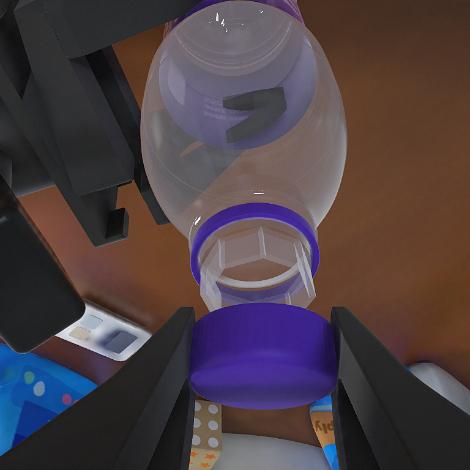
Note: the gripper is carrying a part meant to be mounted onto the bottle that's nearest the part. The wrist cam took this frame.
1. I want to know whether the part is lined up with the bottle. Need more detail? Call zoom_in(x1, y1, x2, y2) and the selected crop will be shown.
zoom_in(170, 210, 360, 400)
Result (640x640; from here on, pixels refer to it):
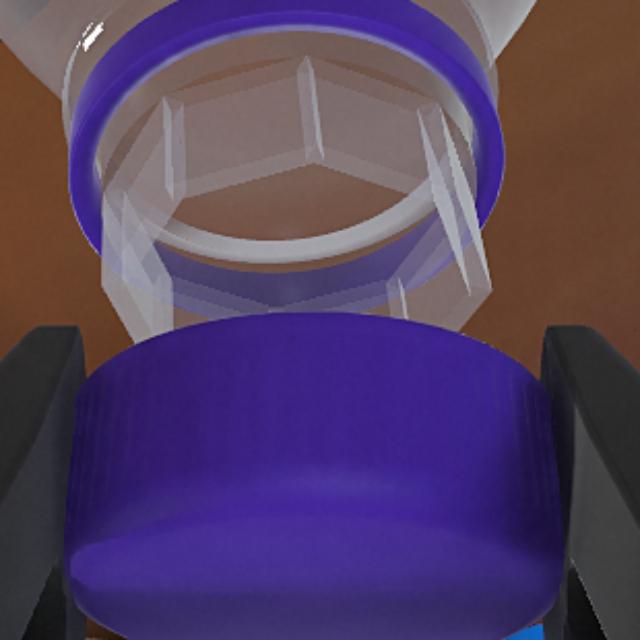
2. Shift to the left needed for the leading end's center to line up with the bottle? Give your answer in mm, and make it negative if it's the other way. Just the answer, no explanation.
0.0
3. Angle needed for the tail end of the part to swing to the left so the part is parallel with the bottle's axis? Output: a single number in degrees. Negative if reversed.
-4
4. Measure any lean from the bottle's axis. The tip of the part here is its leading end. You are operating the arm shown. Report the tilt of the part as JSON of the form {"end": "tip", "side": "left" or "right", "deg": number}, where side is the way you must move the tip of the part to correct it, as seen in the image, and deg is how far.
{"end": "tip", "side": "left", "deg": 4}
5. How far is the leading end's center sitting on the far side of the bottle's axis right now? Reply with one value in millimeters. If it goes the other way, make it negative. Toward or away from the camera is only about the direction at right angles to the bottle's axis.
5.2
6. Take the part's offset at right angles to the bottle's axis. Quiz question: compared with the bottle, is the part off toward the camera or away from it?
Away from it
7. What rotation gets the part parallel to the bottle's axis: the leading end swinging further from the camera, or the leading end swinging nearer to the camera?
Further
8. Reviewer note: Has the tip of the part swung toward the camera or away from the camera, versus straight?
The tip has swung 13° toward the camera.
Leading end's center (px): [310, 420]
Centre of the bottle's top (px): [298, 289]
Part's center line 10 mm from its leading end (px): [312, 577]
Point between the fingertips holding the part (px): [312, 399]
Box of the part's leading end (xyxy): [72, 309, 552, 511]
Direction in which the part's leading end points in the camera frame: [0.02, -0.82, 0.57]
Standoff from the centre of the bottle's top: 6.3 mm
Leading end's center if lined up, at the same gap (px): [305, 367]
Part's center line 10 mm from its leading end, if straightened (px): [323, 558]
